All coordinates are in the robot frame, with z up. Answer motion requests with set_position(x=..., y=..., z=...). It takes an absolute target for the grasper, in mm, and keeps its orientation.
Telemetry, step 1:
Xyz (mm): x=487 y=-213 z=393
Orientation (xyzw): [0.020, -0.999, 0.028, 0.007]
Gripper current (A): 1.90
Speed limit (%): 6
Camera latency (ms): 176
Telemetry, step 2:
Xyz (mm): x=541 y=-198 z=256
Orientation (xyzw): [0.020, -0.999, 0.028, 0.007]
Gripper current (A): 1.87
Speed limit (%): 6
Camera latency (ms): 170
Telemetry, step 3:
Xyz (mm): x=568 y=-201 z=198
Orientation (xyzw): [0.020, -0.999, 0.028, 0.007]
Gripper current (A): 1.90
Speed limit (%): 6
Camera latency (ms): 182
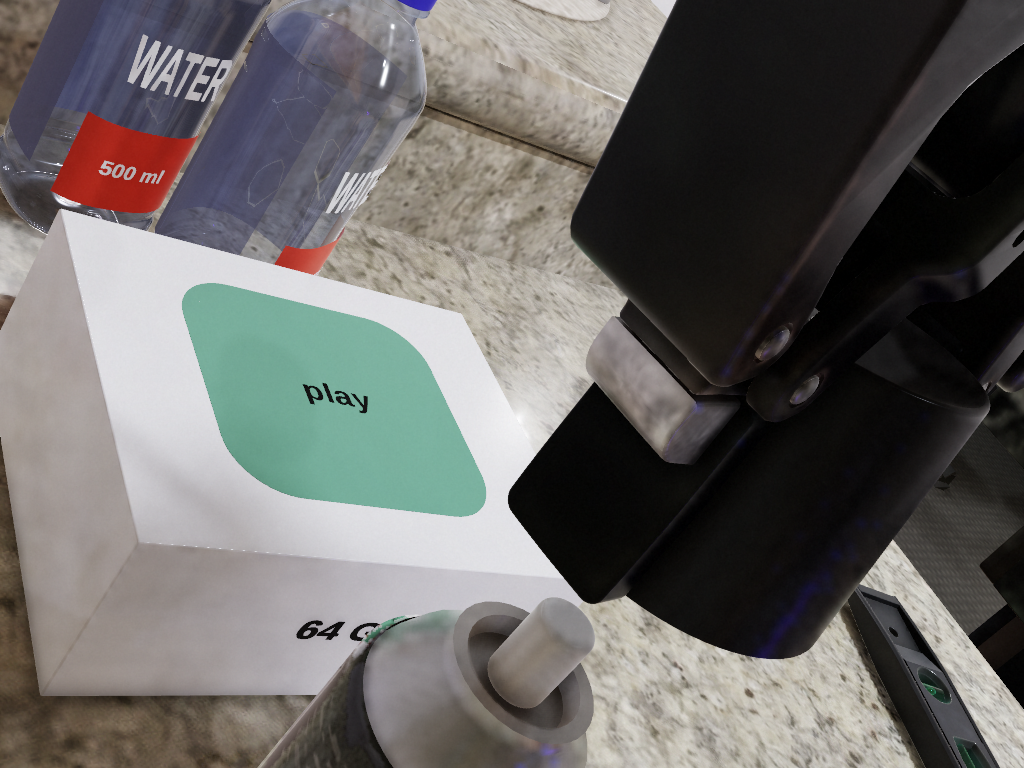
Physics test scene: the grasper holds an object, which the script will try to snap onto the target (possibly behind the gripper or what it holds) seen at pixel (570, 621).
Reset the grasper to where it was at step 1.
set_position(x=487, y=-213, z=393)
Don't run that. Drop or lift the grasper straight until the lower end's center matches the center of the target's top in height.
set_position(x=568, y=-201, z=174)
